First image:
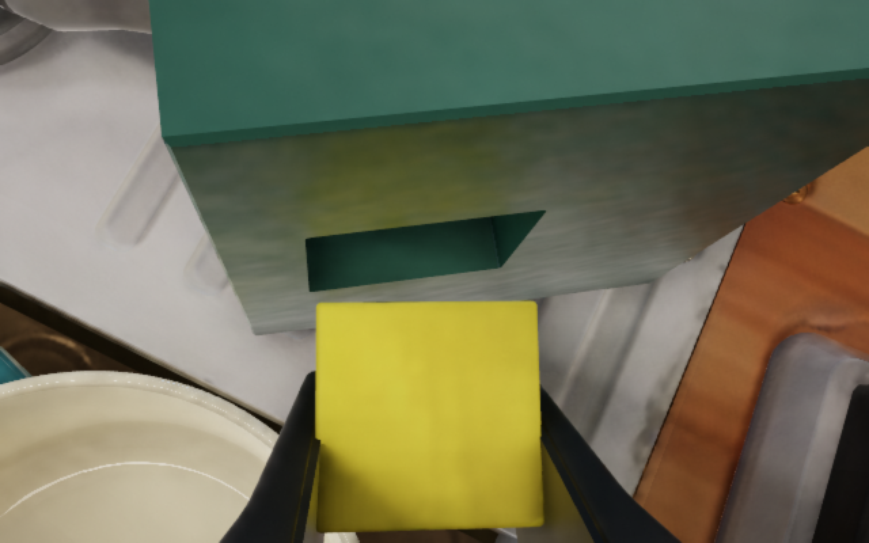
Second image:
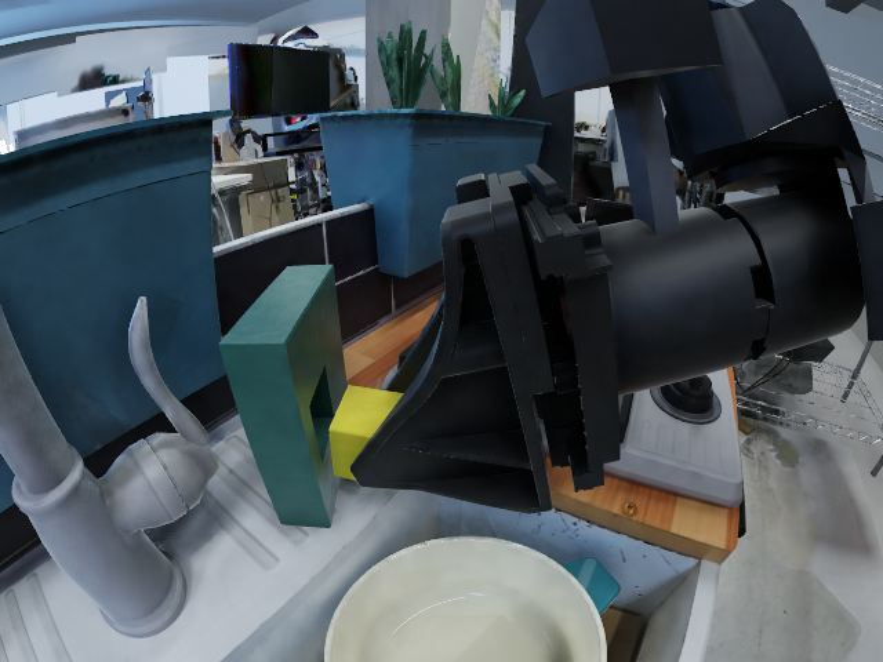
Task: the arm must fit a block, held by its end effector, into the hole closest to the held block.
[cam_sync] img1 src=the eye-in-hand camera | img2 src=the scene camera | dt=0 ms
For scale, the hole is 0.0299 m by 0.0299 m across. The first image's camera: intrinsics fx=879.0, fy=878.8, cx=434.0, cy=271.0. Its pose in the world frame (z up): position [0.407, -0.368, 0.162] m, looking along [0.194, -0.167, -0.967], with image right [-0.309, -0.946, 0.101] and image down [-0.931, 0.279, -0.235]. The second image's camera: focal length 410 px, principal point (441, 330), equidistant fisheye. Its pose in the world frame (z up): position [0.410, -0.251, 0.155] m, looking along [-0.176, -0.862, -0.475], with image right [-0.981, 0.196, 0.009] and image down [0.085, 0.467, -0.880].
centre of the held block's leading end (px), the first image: (420, 312)
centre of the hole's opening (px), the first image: (416, 255)
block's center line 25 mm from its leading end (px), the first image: (423, 485)
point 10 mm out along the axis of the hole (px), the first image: (427, 326)
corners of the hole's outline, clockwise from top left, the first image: (305, 238), (547, 209), (500, 268), (309, 292)
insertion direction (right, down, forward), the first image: [-0.16, -0.96, 0.22]
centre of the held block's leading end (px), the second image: (340, 430)
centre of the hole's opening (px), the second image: (323, 413)
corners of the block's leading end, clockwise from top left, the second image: (348, 384), (350, 431), (333, 476), (328, 429)
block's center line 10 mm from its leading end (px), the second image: (362, 434)
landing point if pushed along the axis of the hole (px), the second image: (327, 430)
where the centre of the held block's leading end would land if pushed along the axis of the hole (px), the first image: (414, 272)

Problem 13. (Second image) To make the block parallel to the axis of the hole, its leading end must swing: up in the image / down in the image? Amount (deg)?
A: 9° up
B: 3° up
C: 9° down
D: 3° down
C

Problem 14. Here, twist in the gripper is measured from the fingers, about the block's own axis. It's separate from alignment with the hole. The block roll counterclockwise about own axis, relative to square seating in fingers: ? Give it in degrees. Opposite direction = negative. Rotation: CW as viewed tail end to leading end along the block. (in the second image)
1

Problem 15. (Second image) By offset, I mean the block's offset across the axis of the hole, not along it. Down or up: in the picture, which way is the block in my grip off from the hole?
down

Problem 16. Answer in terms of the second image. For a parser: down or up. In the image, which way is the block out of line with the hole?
down

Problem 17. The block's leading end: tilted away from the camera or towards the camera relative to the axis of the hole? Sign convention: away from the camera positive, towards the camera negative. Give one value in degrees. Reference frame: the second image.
2

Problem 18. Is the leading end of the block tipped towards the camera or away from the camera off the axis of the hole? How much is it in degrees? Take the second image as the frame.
away, 2°

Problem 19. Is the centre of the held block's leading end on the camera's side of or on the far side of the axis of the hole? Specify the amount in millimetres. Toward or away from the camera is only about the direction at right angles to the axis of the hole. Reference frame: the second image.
far side, 7.1 mm

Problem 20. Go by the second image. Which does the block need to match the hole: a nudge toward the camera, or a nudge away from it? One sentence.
It needs a nudge toward the camera.

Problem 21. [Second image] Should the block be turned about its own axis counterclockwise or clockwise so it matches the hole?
clockwise

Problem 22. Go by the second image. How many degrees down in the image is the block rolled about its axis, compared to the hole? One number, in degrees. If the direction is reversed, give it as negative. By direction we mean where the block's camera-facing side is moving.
3
